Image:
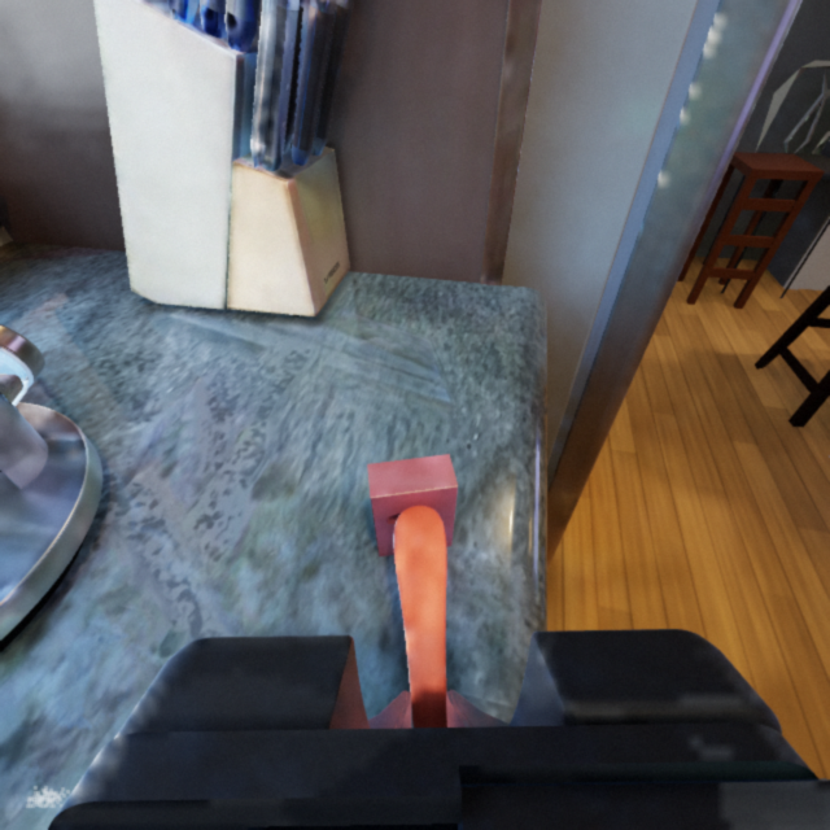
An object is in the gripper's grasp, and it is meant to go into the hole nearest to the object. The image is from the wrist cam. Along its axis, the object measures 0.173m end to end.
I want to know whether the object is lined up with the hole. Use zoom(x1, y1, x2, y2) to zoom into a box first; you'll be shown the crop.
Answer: zoom(280, 430, 590, 740)
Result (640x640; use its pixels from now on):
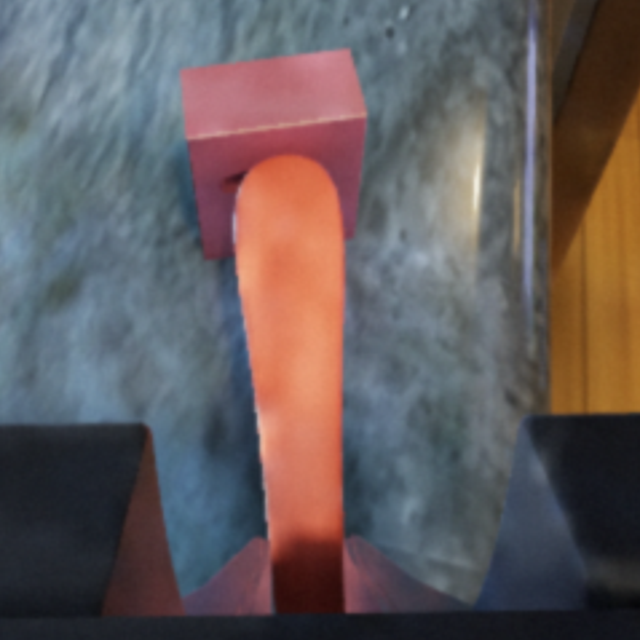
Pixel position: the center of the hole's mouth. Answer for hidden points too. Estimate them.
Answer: (270, 176)
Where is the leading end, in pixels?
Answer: (285, 159)
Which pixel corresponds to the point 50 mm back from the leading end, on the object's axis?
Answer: (303, 411)
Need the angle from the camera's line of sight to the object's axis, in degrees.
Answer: 62°
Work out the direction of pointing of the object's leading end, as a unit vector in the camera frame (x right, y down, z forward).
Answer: [-0.06, -0.76, 0.64]
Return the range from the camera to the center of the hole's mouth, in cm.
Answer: 19.6 cm
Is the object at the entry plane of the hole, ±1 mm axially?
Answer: yes
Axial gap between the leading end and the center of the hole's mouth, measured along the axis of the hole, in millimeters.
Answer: 0.4 mm
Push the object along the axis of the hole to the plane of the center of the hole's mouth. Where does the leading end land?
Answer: (285, 157)
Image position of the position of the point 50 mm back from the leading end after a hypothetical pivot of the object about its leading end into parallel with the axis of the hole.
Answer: (330, 399)
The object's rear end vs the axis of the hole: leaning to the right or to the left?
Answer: left
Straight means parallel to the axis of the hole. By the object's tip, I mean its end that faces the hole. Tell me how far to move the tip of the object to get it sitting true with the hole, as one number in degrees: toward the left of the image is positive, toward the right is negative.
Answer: 6°
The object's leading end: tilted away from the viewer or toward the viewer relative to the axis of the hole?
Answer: toward
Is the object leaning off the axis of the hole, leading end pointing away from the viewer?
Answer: no
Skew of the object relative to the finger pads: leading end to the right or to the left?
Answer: left
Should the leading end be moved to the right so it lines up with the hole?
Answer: no
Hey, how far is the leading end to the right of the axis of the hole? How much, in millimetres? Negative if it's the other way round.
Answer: 3.9
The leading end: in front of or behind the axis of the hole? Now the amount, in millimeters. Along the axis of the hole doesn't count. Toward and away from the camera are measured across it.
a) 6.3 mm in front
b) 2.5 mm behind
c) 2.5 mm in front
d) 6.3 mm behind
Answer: a
